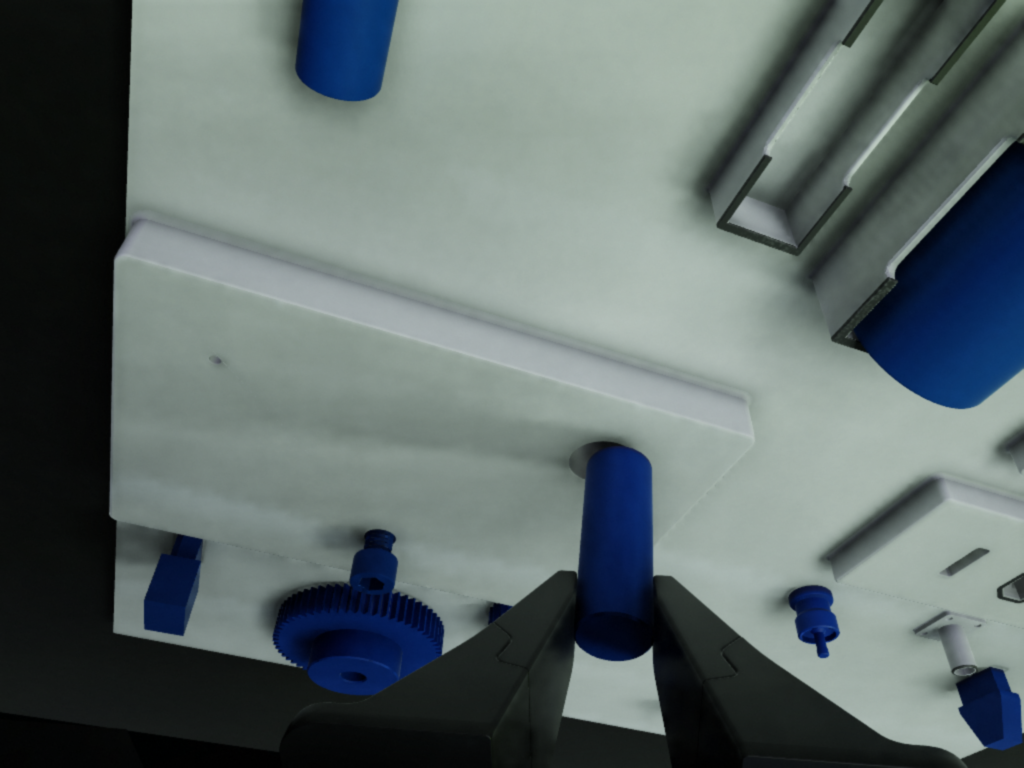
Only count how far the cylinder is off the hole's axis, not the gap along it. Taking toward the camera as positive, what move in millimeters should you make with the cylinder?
-3.2 mm
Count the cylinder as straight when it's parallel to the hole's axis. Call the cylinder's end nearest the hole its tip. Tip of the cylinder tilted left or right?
Right
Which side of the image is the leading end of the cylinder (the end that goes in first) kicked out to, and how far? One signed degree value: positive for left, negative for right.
-3.9°
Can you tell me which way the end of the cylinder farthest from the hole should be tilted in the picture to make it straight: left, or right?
Right
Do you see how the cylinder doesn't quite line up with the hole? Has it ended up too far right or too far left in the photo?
It's ended up too far right.
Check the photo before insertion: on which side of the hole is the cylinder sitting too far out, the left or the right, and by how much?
The right, 4.1 mm
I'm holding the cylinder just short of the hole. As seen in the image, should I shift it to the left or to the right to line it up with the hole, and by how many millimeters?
To the left, 4.1 mm
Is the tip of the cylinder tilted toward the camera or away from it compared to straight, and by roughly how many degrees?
Away from the camera, 9.9°
